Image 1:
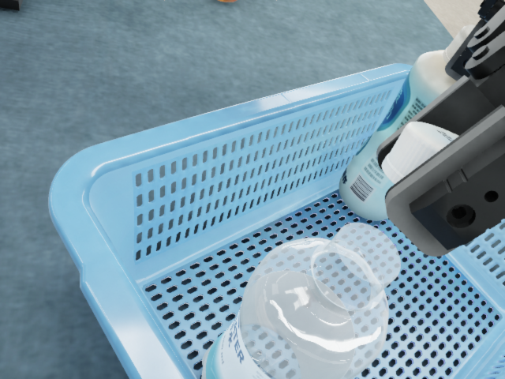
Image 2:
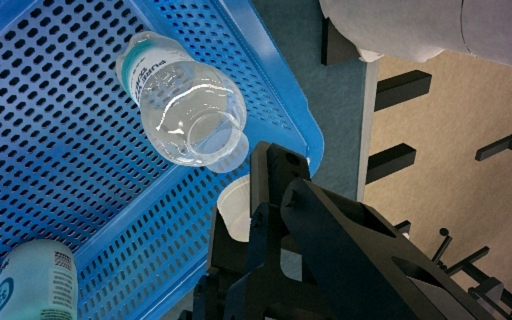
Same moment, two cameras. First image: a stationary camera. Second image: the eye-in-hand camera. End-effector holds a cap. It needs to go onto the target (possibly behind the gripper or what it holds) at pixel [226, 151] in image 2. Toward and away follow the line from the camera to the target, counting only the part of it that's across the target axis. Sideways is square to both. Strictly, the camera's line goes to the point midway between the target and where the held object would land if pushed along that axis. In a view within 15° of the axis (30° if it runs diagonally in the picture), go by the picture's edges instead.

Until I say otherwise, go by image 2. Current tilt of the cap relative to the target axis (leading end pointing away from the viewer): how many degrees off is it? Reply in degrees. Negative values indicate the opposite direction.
-13

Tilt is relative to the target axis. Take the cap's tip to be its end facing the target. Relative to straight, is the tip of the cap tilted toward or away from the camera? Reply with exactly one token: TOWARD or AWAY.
TOWARD

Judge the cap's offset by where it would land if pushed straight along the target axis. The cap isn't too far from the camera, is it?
Yes, it is.

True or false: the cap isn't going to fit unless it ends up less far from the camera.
True

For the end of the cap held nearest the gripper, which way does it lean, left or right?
left
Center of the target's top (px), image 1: (368, 251)
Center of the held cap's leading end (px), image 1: (427, 187)
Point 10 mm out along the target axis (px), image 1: (383, 236)
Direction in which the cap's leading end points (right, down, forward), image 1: [-0.34, 0.82, 0.46]
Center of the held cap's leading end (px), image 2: (251, 194)
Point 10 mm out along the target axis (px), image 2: (234, 160)
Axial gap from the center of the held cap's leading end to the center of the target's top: 33 mm
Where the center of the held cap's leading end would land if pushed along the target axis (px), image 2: (221, 158)
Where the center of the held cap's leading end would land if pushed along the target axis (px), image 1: (373, 244)
